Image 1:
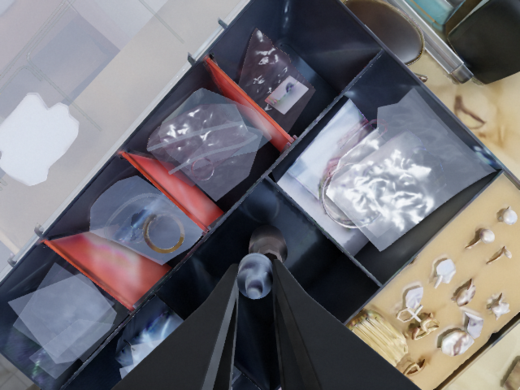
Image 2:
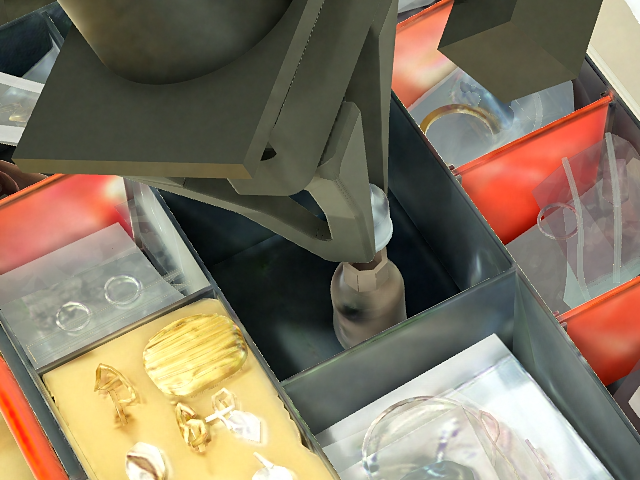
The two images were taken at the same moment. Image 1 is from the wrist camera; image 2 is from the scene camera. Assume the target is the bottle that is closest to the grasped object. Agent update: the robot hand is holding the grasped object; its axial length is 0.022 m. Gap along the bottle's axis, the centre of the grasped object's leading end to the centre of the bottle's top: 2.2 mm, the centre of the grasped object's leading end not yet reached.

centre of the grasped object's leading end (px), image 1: (256, 269)
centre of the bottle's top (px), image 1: (268, 262)
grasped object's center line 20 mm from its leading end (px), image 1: (254, 290)
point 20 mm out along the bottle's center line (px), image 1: (269, 280)
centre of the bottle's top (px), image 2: (364, 256)
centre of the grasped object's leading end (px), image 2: (361, 231)
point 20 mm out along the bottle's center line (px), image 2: (362, 214)
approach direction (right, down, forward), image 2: [0.05, 0.55, 0.83]
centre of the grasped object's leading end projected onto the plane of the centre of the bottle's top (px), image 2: (361, 235)
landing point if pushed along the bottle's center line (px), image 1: (256, 268)

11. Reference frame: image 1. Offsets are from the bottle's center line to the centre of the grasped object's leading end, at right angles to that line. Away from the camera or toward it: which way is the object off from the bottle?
away

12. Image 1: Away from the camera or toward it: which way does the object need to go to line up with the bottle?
toward

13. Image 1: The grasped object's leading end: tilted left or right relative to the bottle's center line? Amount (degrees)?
left, 1 degree
